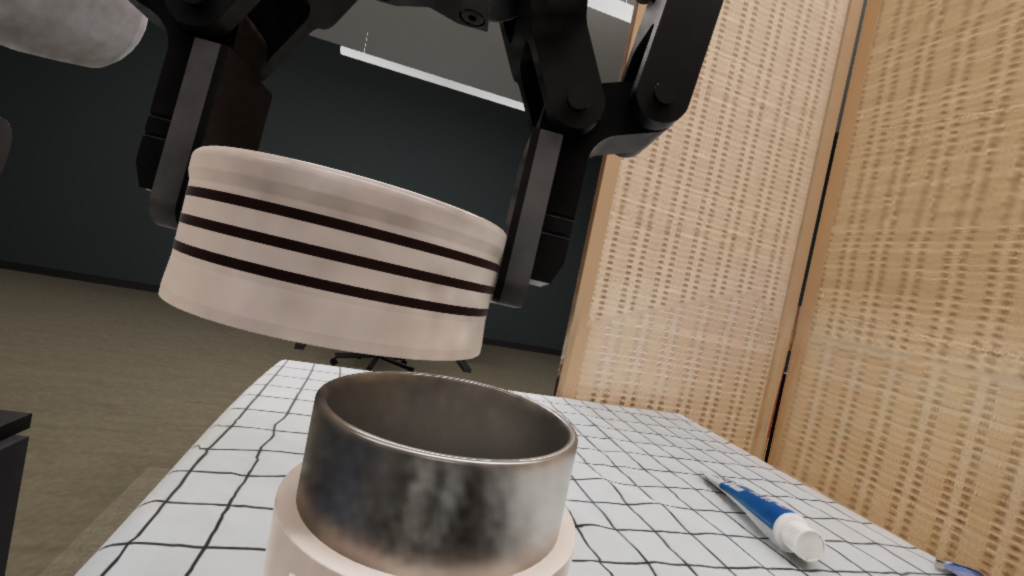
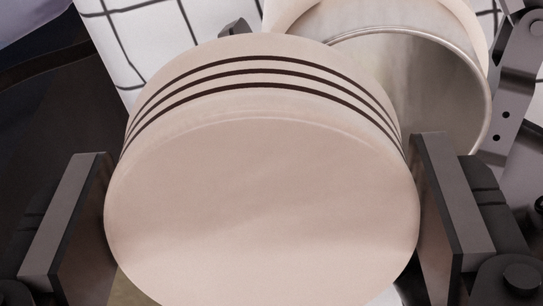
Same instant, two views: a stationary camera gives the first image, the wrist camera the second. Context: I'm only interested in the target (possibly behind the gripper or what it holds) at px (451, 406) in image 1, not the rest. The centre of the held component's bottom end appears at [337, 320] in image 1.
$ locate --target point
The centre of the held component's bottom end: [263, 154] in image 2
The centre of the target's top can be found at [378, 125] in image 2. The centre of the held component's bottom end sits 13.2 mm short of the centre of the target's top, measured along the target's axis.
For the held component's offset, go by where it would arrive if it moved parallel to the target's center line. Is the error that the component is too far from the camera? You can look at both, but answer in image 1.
Yes

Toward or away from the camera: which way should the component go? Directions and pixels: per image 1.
Toward the camera

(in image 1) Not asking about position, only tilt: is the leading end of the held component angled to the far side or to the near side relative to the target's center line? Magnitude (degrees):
near side, 1°

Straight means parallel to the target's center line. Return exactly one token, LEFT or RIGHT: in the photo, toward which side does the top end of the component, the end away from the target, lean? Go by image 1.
RIGHT

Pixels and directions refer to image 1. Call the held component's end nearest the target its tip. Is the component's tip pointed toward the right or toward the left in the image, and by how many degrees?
Toward the left, 2°

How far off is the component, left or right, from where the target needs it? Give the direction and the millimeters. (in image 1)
27.2 mm left

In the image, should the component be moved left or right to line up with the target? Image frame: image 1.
Right
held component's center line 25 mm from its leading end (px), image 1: [364, 207]
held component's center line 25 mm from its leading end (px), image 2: [262, 232]
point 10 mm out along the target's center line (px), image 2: [382, 151]
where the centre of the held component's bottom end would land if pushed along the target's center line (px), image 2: [265, 120]
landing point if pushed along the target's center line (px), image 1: [325, 379]
